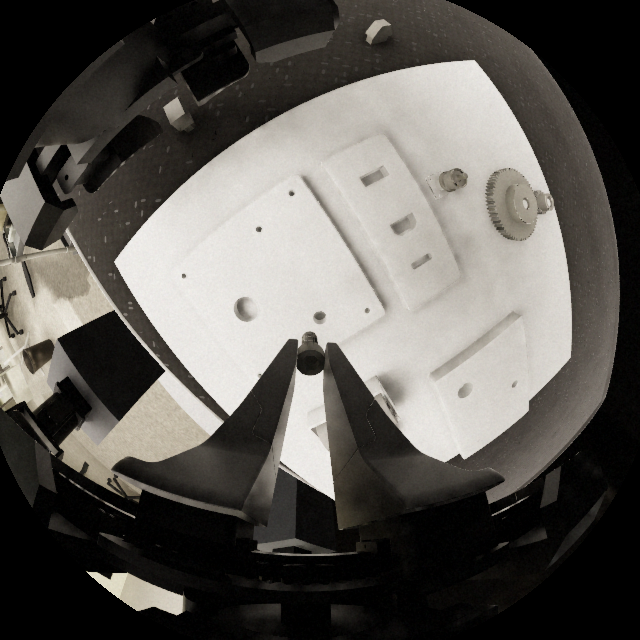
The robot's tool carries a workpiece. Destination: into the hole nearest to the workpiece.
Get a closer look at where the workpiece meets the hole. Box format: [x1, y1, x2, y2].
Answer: [260, 300, 360, 400]
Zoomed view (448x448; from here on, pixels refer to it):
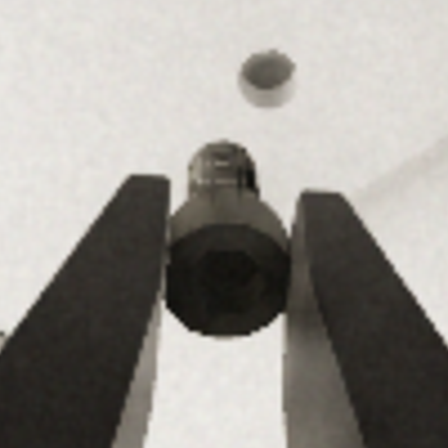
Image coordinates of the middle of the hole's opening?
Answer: (269, 80)
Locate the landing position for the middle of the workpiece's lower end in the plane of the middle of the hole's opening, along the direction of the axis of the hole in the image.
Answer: (222, 83)
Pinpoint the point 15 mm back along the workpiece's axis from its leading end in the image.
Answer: (224, 223)
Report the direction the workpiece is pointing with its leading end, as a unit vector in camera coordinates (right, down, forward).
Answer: [-0.06, -0.30, 0.95]
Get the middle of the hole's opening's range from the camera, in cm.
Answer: 15.6 cm
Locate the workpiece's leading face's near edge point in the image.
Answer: (219, 138)
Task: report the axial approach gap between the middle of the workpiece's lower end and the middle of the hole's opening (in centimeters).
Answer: 3.33 cm
